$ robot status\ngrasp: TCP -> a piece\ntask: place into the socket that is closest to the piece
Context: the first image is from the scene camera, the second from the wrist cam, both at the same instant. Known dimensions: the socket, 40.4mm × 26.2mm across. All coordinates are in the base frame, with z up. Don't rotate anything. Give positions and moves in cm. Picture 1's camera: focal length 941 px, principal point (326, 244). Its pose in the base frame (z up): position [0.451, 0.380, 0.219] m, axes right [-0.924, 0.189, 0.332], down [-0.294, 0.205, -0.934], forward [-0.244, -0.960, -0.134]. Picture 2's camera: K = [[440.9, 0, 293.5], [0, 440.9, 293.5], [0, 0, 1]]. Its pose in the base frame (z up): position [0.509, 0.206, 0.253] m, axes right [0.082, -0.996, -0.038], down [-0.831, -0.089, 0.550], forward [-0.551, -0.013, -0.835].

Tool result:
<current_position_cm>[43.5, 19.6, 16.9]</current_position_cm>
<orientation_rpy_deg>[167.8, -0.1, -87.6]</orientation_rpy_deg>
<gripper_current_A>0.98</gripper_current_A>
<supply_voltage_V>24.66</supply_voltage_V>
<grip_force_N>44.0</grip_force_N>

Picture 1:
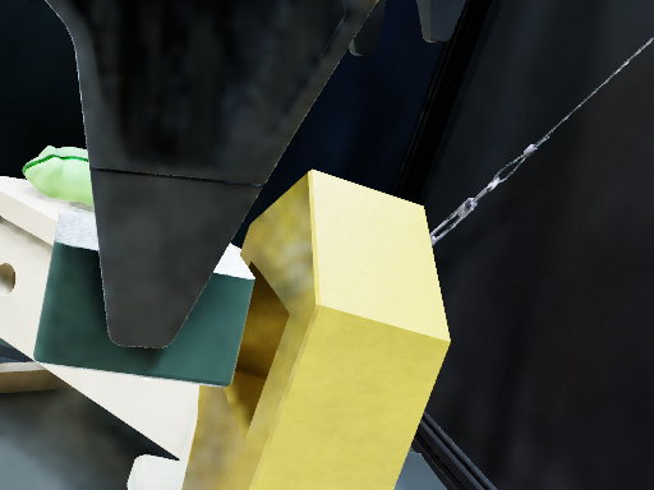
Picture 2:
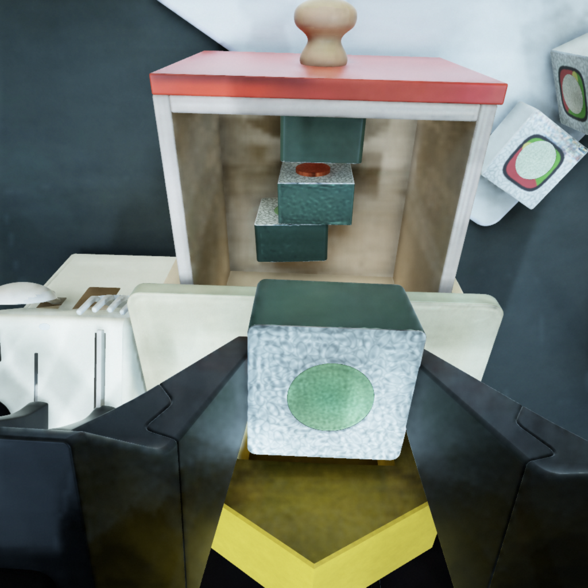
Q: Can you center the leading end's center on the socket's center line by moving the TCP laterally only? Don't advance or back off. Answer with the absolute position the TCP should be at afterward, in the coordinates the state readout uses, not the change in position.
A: [43.5, 19.7, 16.4]
